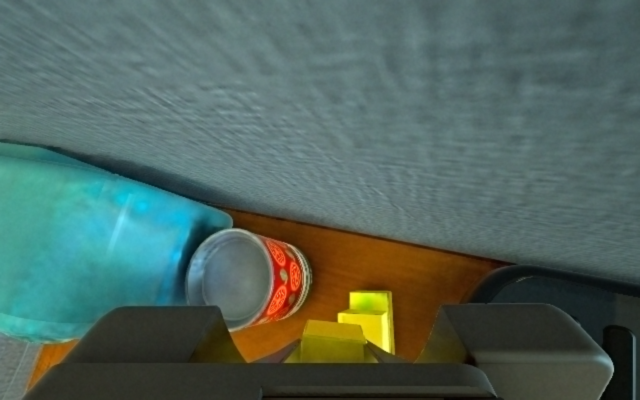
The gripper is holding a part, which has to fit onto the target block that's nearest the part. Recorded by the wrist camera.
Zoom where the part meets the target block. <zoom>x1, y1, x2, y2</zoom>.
<zoom>270, 260, 410, 400</zoom>
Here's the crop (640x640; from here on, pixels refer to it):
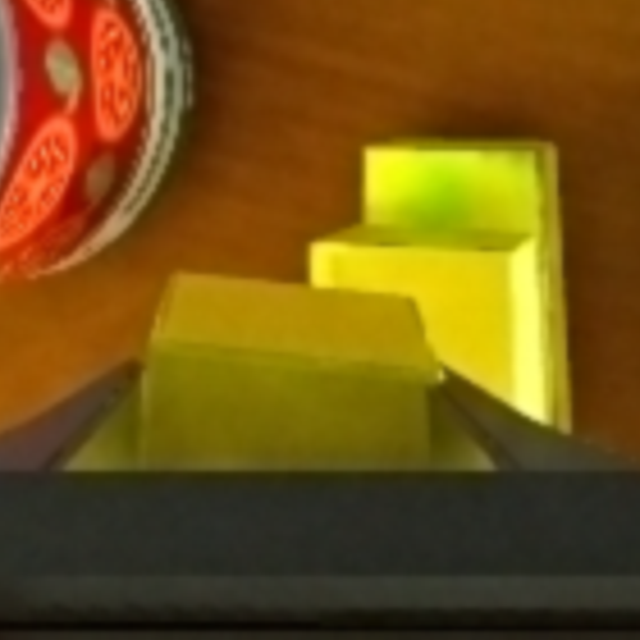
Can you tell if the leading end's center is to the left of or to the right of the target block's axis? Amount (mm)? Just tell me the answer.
left, 9.9 mm
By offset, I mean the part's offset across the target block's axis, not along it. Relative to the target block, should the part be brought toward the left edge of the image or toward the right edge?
It should be brought toward the right edge.
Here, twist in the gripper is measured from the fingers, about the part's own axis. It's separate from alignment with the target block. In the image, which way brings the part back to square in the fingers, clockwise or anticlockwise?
anticlockwise
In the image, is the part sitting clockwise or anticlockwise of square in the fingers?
clockwise
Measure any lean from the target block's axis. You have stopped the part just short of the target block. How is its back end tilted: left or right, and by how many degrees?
Right, 15°
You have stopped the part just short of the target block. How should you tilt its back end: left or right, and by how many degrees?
Left, 15°
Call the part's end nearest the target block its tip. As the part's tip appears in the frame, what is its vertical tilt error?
Tip tilted up
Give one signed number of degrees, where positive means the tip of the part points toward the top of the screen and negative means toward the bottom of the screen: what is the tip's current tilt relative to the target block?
7
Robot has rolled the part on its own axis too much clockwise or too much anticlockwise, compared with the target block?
clockwise
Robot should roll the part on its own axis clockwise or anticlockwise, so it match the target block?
anticlockwise
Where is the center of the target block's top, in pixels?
(412, 366)
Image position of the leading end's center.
(283, 409)
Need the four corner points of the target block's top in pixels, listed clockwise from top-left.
(307, 240), (515, 247), (527, 503), (309, 484)
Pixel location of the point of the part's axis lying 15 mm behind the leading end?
(284, 458)
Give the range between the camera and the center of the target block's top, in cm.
20.5 cm
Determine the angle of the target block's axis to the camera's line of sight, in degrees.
14 deg
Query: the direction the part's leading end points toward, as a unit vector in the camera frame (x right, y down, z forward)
[0.04, 0.15, 0.99]
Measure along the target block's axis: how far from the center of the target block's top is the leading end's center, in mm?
Unclear when looking along the axis: about 20 to 42 mm. A side view would settle it.
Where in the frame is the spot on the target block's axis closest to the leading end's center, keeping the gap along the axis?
(365, 412)
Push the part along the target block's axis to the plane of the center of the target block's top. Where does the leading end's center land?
(341, 363)
